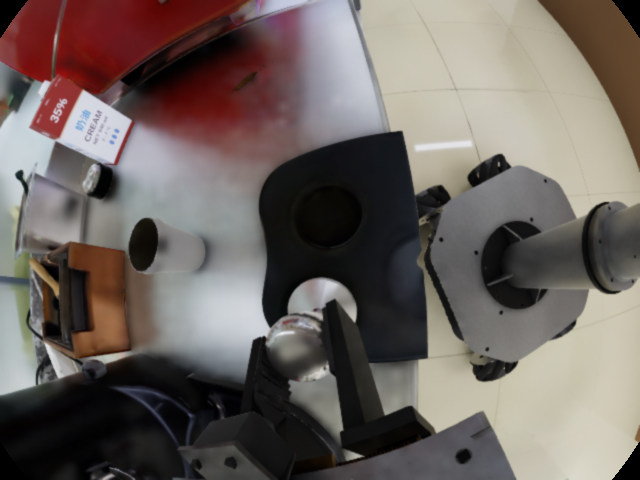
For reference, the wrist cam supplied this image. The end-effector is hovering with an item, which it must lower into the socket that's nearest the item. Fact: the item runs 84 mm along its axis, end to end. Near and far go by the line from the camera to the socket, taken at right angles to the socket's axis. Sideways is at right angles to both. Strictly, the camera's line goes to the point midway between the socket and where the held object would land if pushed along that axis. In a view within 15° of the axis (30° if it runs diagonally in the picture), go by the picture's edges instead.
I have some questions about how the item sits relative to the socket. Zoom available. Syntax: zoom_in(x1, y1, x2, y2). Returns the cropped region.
zoom_in(240, 190, 400, 350)
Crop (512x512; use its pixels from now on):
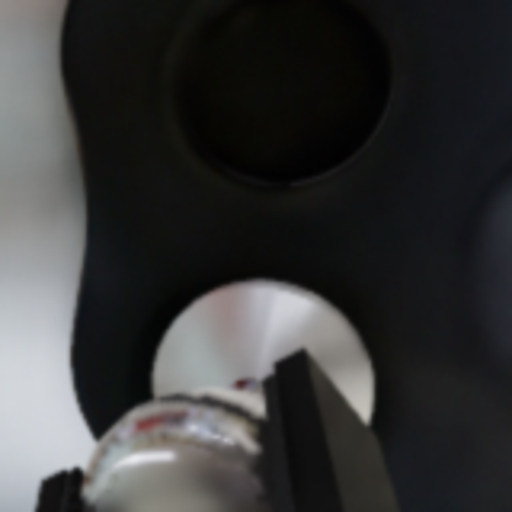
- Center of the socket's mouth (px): [238, 398]
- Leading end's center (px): [263, 386]
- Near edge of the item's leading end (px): [364, 344]
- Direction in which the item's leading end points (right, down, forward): [0.17, -0.04, 0.98]
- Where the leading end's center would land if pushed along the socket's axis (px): [271, 383]
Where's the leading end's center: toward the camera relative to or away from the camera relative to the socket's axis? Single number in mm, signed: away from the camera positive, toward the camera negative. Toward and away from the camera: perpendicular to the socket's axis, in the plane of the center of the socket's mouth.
-10.4
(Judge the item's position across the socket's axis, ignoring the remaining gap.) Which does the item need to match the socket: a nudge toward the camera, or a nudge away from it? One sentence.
It needs a nudge away from the camera.
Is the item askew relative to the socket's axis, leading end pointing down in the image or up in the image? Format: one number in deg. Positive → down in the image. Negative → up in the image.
-13
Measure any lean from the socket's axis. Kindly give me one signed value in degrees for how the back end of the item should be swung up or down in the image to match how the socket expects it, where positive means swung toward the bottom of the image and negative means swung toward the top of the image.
-13°
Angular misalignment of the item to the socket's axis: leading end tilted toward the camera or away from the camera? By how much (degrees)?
Away, 1°
